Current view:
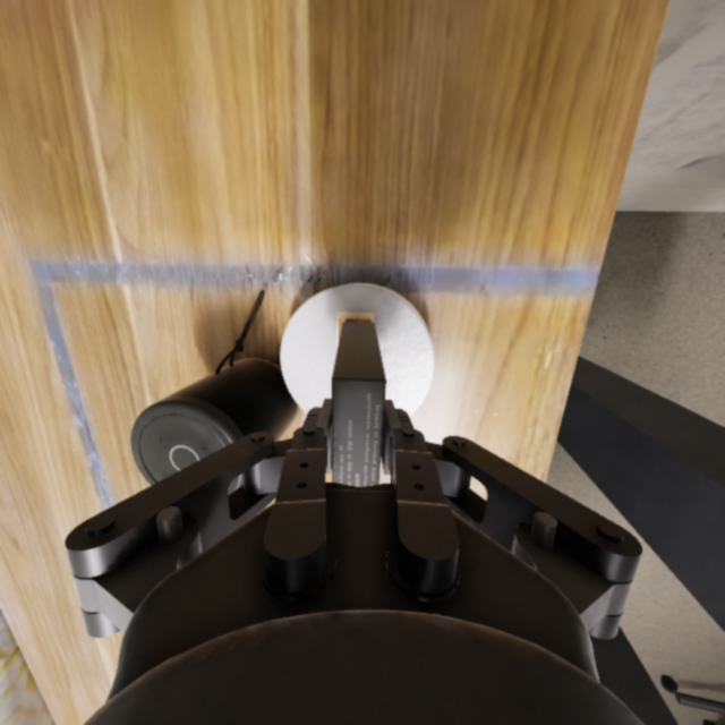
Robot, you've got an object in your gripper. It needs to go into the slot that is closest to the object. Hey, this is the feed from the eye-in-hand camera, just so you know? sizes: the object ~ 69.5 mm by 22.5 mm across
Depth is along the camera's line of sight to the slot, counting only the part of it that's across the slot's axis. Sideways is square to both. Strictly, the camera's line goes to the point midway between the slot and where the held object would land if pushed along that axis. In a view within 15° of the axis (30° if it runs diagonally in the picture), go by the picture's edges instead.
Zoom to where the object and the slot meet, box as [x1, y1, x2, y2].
[200, 240, 450, 490]
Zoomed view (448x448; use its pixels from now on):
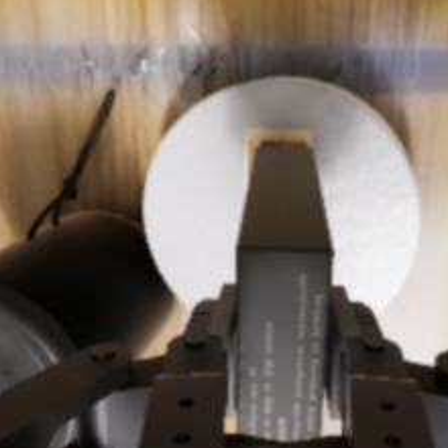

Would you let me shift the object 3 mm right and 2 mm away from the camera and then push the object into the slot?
Not yet. That move goes the wrong way. Swing the object's tail end 11 degrees left, pivoting on its leading end. Shift the object 3 mm left and 2 mm away from the camera. Then push it straight in.

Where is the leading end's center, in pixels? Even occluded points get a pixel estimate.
[282, 228]

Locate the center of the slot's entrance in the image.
[277, 224]

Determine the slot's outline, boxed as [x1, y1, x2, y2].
[248, 139, 307, 303]

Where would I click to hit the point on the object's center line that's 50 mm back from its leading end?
[281, 289]

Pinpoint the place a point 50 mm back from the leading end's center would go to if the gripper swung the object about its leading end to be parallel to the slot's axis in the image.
[256, 276]

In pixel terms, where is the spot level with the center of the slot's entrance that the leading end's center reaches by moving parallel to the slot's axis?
[284, 224]
